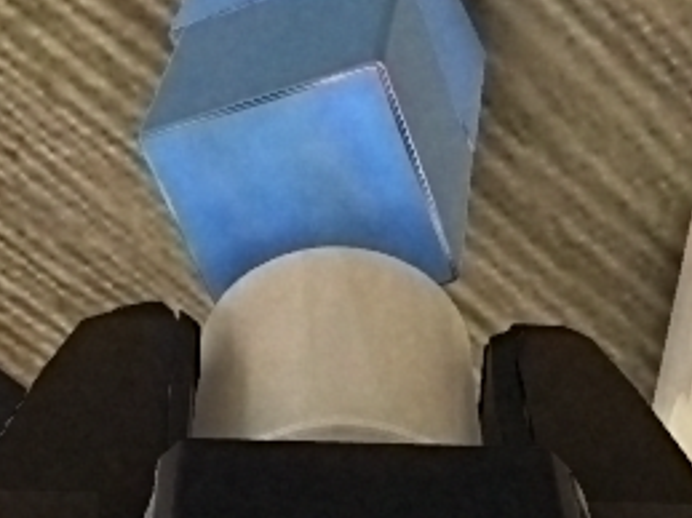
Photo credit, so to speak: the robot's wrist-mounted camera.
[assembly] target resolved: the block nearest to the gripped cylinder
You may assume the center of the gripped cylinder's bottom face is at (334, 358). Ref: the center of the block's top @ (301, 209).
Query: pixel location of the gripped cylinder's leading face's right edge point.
(466, 378)

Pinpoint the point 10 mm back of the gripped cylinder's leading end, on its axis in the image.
(336, 415)

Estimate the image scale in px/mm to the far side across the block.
7.6

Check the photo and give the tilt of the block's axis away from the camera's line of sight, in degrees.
31 degrees

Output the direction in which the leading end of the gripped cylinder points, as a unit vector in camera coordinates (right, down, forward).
[-0.02, -0.55, 0.84]

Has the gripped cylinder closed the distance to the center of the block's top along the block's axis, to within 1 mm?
No

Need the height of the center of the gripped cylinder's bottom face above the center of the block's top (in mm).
16.7 mm

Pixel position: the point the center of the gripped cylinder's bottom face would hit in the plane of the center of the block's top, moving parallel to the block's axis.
(351, 277)

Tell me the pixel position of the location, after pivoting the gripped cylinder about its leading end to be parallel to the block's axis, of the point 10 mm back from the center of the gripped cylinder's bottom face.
(323, 413)

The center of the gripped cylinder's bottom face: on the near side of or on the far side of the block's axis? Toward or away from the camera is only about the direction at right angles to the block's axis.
Far side
